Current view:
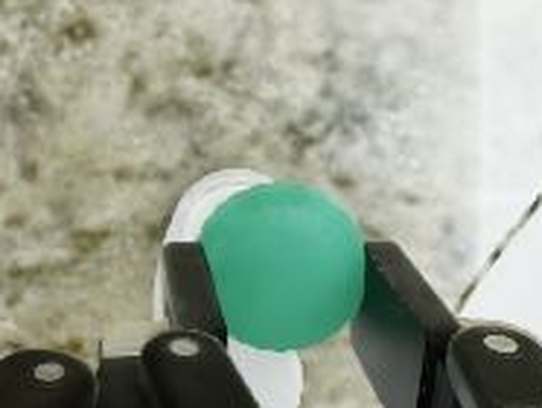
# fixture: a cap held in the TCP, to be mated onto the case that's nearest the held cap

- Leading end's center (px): (277, 260)
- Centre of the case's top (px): (237, 240)
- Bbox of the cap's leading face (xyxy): [191, 179, 364, 337]
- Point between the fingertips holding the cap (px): (276, 286)
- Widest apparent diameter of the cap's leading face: 174 px
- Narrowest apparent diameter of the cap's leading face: 156 px
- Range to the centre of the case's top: 20.3 cm
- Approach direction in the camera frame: [0.13, -0.11, 0.99]
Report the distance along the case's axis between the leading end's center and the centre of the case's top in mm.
Hard to tell when looking along the axis: roughly 20 to 42 mm. A side view would help.
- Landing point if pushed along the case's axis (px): (267, 234)
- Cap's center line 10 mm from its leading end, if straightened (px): (281, 271)
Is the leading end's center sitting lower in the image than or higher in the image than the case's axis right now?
Higher
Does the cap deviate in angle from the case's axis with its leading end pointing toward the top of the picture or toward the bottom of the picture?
Up
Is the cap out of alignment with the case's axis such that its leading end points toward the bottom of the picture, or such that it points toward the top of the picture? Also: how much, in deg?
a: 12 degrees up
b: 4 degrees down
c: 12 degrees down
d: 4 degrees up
a
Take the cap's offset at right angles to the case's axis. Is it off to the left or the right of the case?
right
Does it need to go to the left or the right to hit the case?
left
